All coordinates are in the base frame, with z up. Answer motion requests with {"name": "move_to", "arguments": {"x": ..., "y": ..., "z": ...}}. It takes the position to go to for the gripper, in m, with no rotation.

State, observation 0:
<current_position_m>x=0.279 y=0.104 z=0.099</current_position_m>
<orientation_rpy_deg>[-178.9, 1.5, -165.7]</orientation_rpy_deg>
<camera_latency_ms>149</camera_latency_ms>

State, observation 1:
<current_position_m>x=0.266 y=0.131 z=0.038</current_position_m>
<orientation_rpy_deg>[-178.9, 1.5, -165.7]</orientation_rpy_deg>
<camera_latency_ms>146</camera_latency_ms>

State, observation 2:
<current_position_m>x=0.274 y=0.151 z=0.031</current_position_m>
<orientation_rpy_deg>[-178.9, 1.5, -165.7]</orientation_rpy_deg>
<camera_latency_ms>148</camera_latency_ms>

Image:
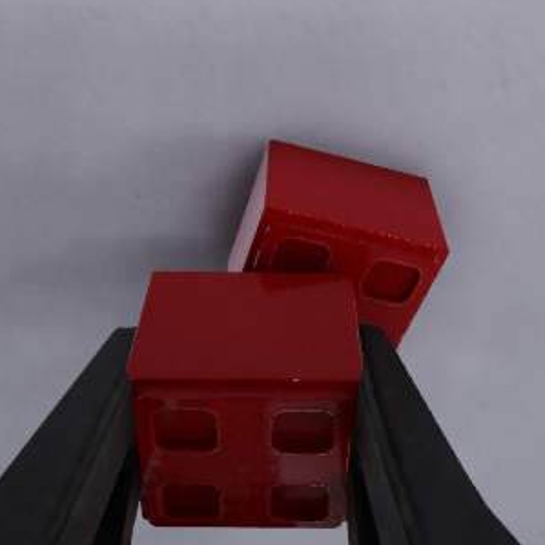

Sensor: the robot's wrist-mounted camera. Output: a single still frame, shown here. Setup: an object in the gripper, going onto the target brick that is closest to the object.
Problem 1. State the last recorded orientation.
[-178.9, 1.5, -165.7]
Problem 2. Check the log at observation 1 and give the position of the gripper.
x=0.266 y=0.131 z=0.038
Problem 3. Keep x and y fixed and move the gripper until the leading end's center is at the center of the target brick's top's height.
{"name": "move_to", "arguments": {"x": 0.274, "y": 0.151, "z": 0.028}}
